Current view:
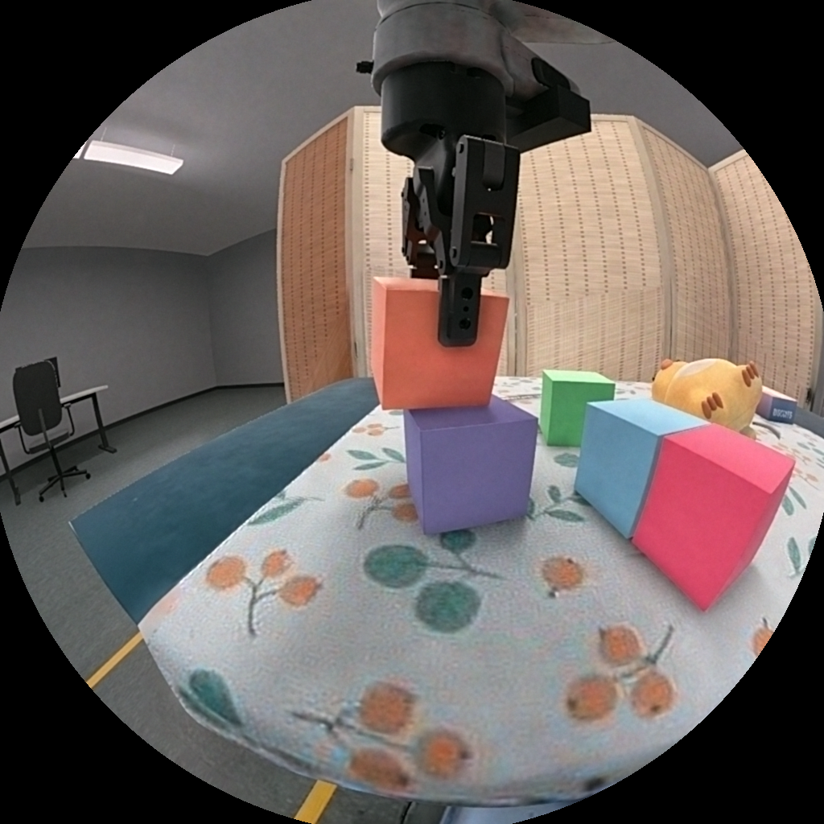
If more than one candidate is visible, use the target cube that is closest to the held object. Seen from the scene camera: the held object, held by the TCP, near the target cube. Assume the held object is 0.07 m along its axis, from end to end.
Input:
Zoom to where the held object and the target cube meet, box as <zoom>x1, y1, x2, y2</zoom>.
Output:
<zoom>310, 180, 680, 550</zoom>
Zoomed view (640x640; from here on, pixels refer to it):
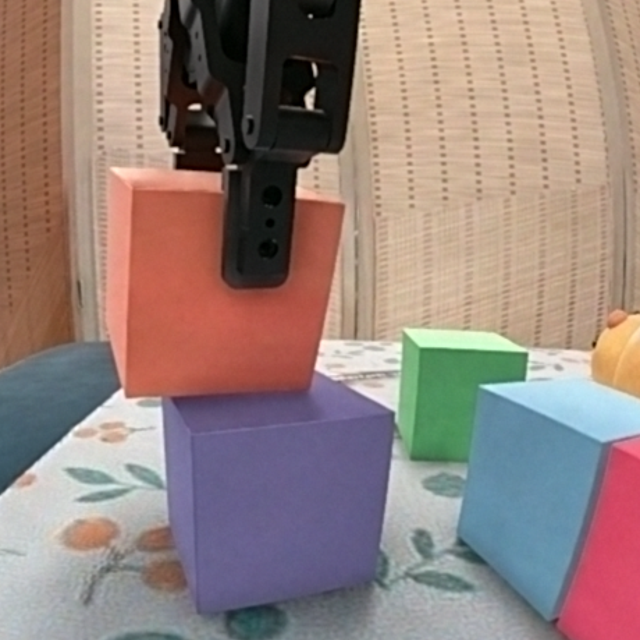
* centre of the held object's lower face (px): (198, 352)
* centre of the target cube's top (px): (265, 393)
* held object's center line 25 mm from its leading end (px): (204, 294)
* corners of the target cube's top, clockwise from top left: (159, 379), (313, 367), (397, 411), (189, 434)
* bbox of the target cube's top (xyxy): [159, 367, 397, 434]
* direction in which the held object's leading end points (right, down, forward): [-0.07, 0.86, 0.51]
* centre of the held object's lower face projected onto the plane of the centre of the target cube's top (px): (199, 381)
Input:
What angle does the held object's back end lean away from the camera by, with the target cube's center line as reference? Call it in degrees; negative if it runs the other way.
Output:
-14.0
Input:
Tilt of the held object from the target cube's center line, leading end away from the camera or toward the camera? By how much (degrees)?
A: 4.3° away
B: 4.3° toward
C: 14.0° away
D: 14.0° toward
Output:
C
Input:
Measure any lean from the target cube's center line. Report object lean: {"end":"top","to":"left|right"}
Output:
{"end":"top","to":"right"}
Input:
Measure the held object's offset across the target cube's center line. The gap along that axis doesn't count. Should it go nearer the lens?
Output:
Yes
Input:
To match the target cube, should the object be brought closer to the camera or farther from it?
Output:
Closer
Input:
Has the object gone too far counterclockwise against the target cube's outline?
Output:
Yes
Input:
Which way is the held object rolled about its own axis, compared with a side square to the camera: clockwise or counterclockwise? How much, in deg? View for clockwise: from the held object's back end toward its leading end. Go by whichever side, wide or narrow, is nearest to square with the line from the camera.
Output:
17.1° counterclockwise
